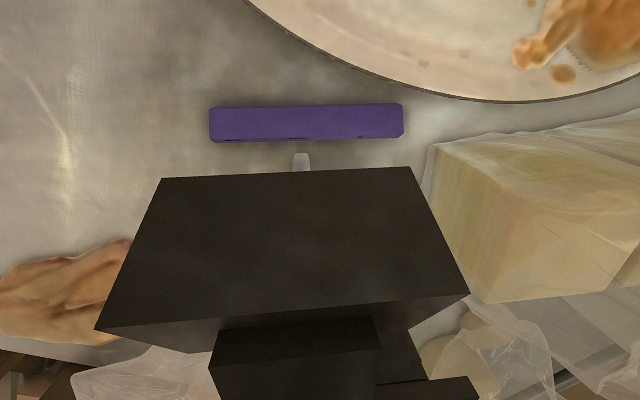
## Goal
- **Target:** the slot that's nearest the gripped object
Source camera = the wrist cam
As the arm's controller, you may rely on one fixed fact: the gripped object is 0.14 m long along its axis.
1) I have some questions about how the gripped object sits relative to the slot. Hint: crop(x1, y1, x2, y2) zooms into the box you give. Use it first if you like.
crop(270, 100, 370, 200)
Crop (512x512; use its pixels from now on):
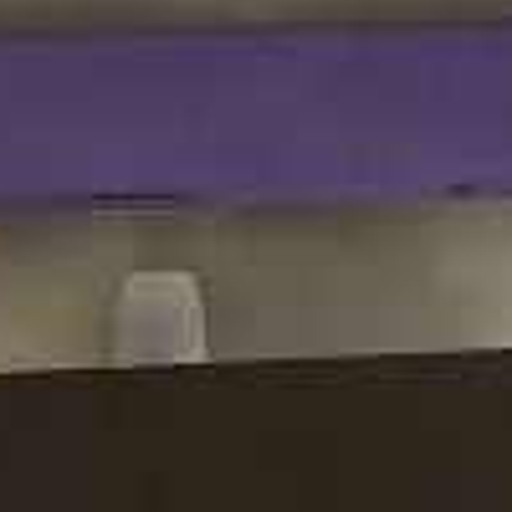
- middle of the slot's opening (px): (140, 196)
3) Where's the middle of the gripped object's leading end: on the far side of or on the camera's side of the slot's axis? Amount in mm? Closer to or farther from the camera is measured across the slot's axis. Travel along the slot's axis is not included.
Hard to tell from this view: somewhere between 12.0 mm to the camera's side and 2.0 mm to the camera's side. A closer look or another angle would help.
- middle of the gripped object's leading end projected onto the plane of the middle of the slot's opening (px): (155, 189)
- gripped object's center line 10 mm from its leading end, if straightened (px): (161, 349)
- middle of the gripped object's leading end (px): (158, 272)
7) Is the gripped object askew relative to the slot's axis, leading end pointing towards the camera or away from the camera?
towards
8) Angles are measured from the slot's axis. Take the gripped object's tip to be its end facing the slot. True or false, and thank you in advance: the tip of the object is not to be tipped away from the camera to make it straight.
False
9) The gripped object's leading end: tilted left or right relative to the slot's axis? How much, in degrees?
right, 1 deg
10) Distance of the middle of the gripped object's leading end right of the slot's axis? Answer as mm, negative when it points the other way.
2.0
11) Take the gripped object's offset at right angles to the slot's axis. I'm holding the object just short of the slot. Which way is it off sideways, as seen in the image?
Right.
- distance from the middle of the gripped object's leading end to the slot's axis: 3.9 mm
